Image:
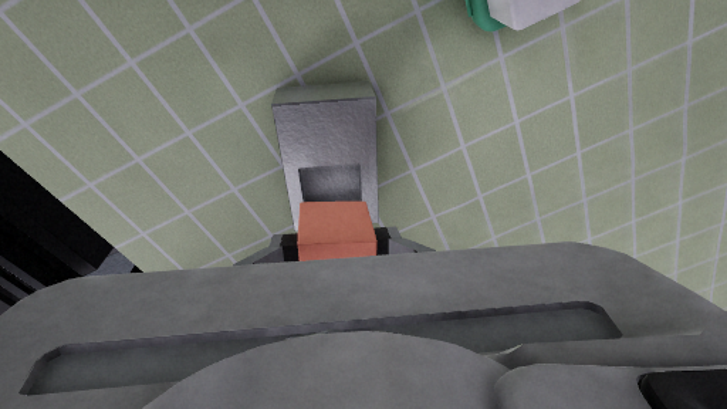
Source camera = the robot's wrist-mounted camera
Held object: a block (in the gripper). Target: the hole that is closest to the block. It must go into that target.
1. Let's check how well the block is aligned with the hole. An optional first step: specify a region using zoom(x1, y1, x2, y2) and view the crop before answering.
zoom(240, 120, 390, 270)
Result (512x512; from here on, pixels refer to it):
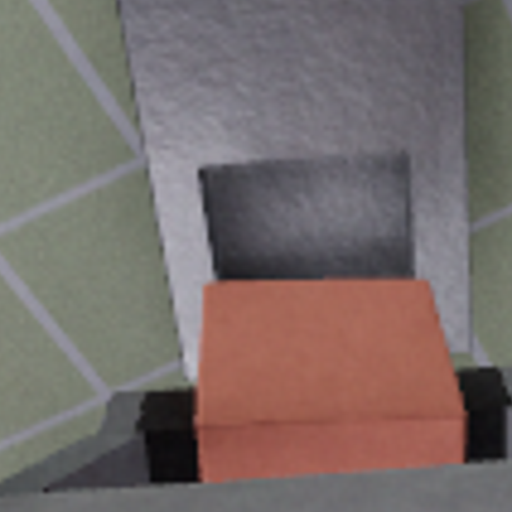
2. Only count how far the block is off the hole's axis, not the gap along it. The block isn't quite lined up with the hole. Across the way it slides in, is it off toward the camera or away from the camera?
away
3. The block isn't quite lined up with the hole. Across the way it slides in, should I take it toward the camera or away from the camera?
toward
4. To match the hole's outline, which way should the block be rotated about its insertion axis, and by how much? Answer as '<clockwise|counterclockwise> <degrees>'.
counterclockwise 4
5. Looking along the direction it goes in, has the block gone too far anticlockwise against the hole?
No
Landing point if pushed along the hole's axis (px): (312, 259)
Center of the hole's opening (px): (313, 250)
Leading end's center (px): (320, 373)
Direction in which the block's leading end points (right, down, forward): [-0.10, -0.53, 0.84]
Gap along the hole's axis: 35 mm
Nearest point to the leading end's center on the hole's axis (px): (321, 363)
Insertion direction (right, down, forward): [-0.11, -0.54, 0.84]
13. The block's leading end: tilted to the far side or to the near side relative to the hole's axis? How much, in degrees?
1° to the far side
